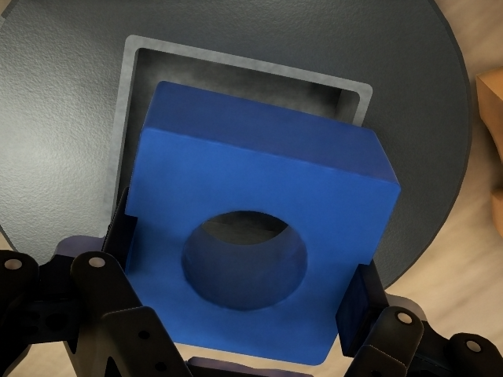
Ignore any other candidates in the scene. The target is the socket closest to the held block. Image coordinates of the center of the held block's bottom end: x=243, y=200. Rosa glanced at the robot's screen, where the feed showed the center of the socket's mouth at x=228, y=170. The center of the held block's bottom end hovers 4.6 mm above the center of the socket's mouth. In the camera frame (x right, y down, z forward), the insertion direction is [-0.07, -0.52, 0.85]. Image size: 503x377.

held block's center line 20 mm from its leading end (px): x=243, y=231
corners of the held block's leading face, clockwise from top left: x=157, y=77, x=379, y=129, x=313, y=298, x=123, y=262
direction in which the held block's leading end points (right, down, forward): [-0.01, -0.50, 0.87]
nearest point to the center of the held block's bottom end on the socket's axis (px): x=228, y=176
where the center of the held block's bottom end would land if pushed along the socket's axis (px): x=243, y=193
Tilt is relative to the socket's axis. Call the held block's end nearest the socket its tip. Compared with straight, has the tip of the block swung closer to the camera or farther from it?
farther
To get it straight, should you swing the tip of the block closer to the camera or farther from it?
closer
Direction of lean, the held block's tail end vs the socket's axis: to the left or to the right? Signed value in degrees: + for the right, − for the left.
-3
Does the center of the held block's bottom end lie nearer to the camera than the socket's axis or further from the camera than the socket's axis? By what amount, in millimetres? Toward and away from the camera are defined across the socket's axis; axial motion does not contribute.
10.2 mm further
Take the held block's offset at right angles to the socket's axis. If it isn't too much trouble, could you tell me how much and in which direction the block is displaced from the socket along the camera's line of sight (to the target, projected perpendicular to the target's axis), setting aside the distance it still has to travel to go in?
10.2 mm away from the camera
